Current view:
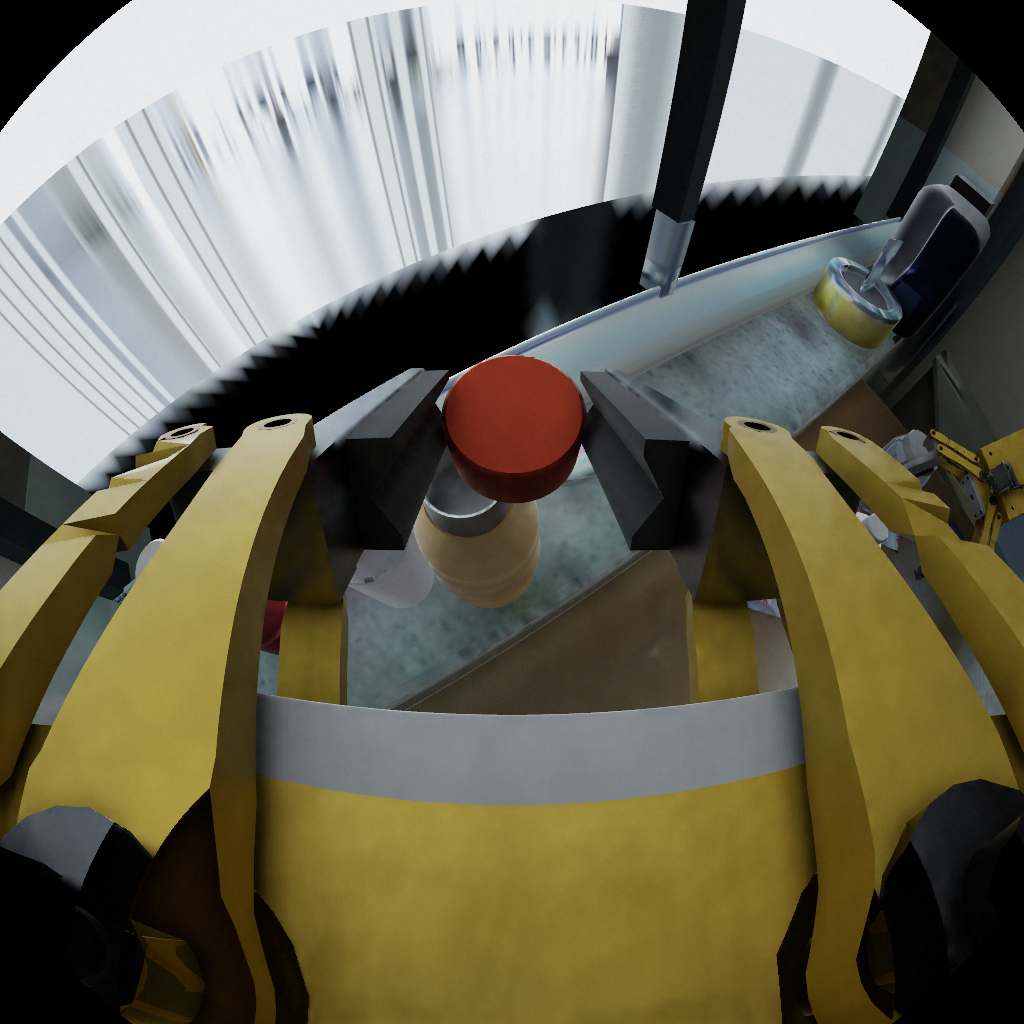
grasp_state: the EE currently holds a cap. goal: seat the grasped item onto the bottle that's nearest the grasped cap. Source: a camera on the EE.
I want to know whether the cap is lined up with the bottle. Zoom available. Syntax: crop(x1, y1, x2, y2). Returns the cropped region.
crop(390, 250, 710, 570)
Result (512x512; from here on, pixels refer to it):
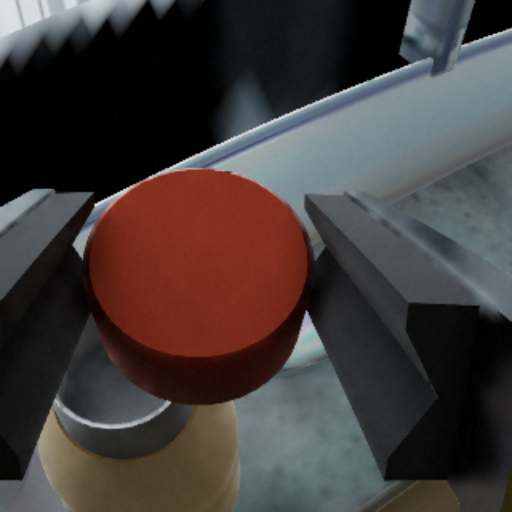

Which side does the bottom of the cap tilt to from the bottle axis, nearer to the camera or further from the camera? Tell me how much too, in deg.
5 degrees further

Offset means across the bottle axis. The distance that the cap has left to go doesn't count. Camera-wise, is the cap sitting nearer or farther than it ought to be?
nearer

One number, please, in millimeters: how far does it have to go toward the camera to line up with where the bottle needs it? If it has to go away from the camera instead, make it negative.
-6.2 mm
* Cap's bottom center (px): [199, 307]
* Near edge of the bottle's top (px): [125, 431]
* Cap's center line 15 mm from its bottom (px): [198, 270]
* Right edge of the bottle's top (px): [192, 348]
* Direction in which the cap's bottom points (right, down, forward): [0.02, 0.29, 0.96]
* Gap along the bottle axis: 27.8 mm
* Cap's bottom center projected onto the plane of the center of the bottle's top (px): [202, 371]
